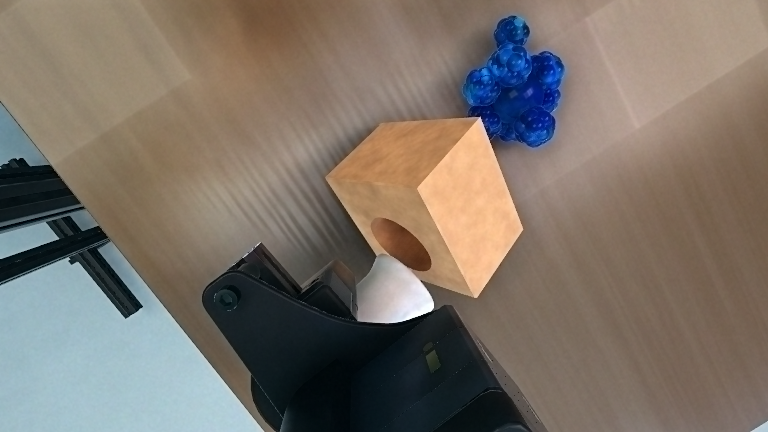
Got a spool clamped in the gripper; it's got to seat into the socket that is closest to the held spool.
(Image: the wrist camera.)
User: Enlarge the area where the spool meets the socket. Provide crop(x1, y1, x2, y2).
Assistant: crop(310, 160, 500, 350)
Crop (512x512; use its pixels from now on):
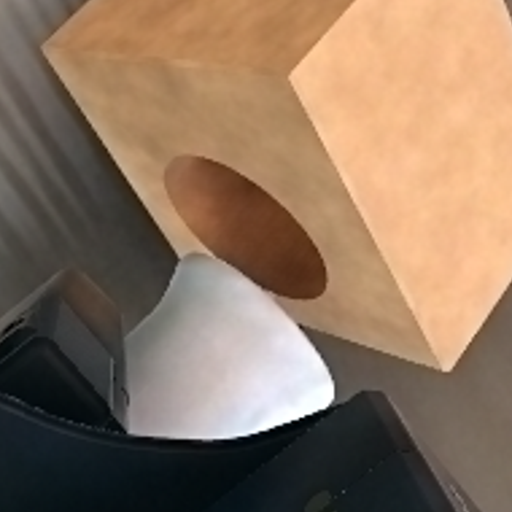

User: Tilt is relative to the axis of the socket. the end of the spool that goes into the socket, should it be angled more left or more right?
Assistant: left

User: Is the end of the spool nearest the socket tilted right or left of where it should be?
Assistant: right

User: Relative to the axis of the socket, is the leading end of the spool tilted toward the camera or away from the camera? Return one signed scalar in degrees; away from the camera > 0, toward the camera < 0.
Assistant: -4.4

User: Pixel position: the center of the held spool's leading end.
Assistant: (257, 326)

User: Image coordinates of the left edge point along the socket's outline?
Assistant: (165, 165)

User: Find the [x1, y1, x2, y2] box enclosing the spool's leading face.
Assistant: [184, 249, 335, 402]

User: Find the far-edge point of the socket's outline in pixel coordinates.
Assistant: (220, 260)

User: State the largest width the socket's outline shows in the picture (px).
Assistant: 203 px

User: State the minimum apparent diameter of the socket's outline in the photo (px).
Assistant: 82 px

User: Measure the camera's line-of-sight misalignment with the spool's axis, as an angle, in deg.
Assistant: 73.8°

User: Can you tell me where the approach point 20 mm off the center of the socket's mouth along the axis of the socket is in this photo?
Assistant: (159, 329)

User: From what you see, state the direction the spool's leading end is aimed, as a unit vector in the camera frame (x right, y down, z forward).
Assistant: [0.69, -0.63, 0.35]

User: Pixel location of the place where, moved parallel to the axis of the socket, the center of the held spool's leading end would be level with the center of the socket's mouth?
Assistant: (297, 275)

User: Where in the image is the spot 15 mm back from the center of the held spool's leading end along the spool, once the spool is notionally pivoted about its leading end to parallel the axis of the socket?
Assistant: (194, 406)
